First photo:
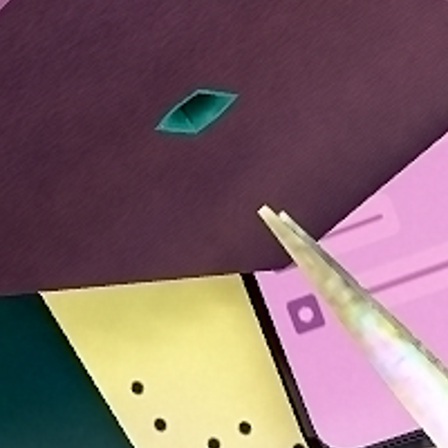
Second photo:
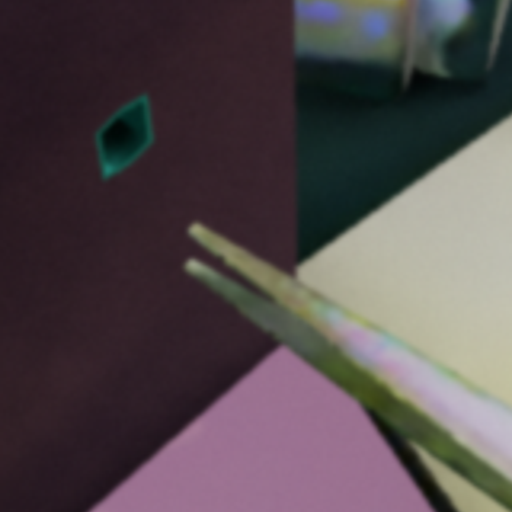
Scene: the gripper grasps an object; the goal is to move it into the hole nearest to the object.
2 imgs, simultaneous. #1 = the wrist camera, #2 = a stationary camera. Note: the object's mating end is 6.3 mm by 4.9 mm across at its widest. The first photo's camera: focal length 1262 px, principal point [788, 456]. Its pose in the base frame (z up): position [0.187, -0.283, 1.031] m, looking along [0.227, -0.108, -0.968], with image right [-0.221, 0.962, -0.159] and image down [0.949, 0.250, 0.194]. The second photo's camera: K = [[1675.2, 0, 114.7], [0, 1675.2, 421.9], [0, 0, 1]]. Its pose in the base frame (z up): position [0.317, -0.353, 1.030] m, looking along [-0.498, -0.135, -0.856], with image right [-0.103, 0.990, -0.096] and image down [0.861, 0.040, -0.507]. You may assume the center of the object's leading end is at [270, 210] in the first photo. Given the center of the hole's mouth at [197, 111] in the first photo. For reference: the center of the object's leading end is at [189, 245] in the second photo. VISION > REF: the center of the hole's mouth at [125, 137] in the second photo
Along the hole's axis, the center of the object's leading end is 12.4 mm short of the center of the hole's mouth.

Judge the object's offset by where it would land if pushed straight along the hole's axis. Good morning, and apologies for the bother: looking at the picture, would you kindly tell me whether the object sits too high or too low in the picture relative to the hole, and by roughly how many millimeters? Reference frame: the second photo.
Too low, by 5.0 mm

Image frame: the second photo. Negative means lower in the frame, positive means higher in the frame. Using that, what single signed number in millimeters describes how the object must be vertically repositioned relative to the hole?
+5.0 mm

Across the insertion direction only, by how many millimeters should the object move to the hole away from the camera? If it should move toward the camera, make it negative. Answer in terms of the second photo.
-3.9 mm

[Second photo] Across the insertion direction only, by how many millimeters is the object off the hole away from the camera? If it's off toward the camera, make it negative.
+3.9 mm

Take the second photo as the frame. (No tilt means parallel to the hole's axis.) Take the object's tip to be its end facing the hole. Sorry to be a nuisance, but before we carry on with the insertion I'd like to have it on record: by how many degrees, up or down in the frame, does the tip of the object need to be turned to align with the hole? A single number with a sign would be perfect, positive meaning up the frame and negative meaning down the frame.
+4.2°

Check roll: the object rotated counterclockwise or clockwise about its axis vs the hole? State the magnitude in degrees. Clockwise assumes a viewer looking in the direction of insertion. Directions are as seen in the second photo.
clockwise, 12.5 degrees

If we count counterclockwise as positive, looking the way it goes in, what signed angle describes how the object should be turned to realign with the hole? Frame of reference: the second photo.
12.5°

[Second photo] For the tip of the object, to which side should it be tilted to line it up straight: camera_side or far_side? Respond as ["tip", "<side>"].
["tip", "far_side"]

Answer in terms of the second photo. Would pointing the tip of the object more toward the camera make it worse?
Yes

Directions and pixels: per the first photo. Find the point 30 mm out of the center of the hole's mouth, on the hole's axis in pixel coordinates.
[348, 316]

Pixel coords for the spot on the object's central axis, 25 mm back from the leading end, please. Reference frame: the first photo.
[404, 362]

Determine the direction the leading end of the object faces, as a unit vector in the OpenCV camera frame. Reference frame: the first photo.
[-0.65, -0.76, -0.06]

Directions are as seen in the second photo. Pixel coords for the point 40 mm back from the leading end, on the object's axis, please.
[494, 447]

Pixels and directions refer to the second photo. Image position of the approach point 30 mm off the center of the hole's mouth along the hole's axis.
[325, 290]

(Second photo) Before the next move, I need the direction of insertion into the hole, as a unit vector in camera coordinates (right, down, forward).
[-0.68, -0.59, 0.43]

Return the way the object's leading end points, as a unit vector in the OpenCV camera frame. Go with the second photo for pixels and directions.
[-0.74, -0.54, 0.39]

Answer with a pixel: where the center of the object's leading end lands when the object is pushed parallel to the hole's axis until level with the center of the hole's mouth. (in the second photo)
[112, 184]

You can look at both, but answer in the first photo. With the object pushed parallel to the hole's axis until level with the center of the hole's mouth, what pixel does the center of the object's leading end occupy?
[210, 128]

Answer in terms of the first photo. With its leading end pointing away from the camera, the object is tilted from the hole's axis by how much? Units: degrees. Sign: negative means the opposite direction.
1.6

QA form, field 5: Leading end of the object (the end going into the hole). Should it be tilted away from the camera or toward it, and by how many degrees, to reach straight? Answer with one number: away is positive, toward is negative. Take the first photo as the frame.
-1.6°

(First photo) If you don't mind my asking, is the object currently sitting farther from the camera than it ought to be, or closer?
farther
